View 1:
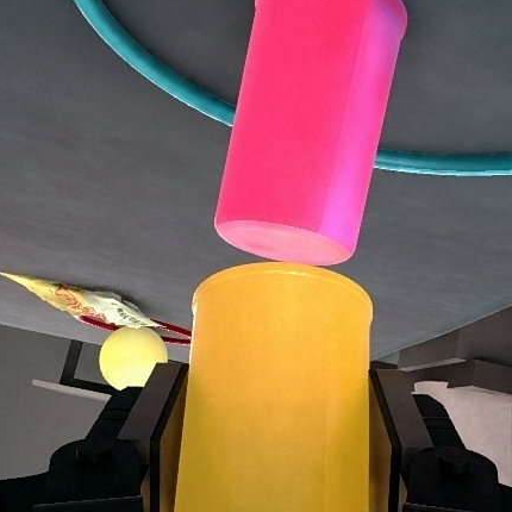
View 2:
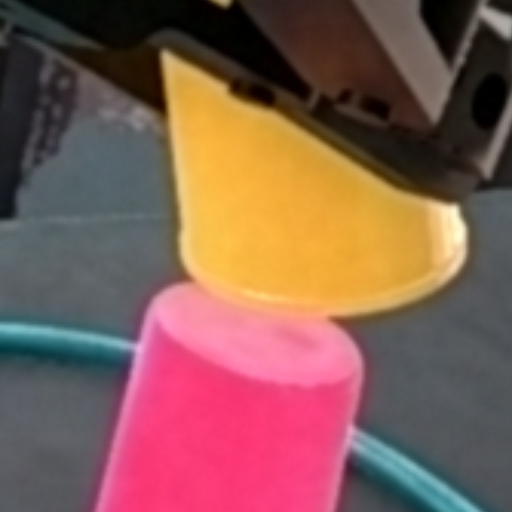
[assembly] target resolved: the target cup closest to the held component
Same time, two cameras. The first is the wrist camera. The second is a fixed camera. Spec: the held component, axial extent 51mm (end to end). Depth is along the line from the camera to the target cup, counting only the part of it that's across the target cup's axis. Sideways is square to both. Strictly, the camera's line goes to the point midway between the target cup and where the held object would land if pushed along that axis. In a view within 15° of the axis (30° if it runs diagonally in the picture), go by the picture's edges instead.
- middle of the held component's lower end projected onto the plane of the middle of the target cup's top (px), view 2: [303, 306]

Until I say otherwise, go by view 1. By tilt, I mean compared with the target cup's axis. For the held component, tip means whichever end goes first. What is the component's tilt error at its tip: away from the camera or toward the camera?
The tip is off by 17.6° away from the camera.

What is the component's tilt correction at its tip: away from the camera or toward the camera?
The tip needs 17.6° toward the camera.
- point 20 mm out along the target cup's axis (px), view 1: [262, 346]

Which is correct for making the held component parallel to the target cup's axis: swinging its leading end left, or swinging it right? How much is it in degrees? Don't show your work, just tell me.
7.1° right
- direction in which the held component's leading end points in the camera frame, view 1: [0.04, -0.83, 0.55]
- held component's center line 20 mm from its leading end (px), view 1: [277, 399]
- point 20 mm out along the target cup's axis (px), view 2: [288, 190]
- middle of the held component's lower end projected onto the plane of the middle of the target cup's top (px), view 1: [291, 262]
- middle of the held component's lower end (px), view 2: [318, 244]

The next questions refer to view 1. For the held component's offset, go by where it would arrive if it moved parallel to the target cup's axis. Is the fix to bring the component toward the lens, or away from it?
Toward the lens, 11.5 mm.

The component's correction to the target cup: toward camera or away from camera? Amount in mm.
Toward camera, 11.5 mm.
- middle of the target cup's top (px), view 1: [282, 247]
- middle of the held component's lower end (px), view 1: [282, 307]
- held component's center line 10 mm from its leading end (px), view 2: [311, 180]
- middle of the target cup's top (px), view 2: [256, 325]

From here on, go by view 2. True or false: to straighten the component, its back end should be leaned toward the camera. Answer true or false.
false

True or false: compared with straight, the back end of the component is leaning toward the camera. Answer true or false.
true
